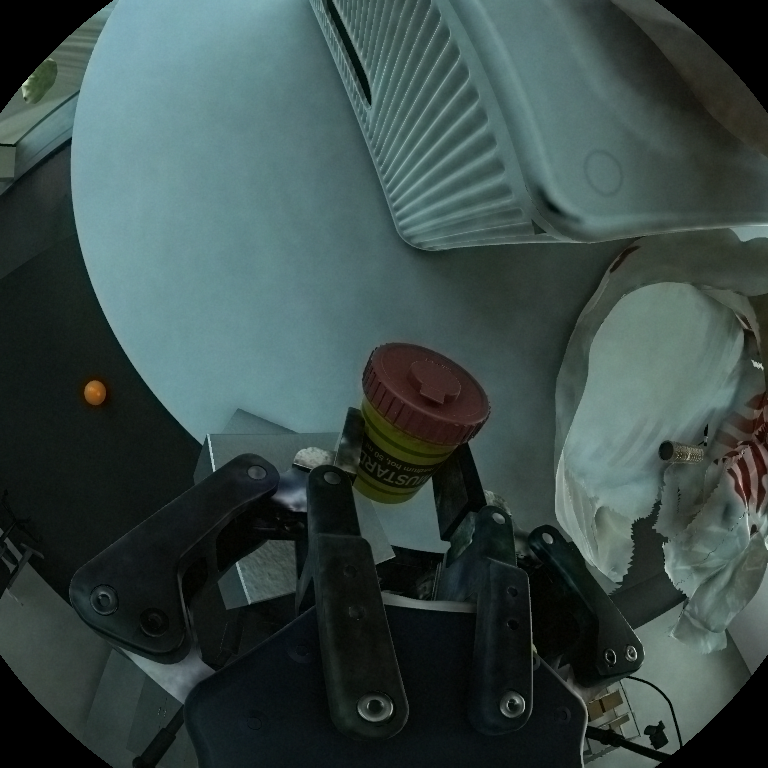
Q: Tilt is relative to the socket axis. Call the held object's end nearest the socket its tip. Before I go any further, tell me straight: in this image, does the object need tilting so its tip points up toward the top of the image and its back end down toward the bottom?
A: Yes
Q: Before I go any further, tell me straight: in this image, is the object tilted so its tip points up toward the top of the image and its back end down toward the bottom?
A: No
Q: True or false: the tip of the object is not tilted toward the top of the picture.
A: True
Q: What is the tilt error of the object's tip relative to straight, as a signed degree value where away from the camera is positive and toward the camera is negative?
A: +4.3°
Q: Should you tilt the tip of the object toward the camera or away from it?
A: toward
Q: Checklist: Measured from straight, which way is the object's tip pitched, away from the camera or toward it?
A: The tip is pitched 4.3° away from the camera.
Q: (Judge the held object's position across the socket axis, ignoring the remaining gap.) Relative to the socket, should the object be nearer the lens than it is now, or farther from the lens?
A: Nearer
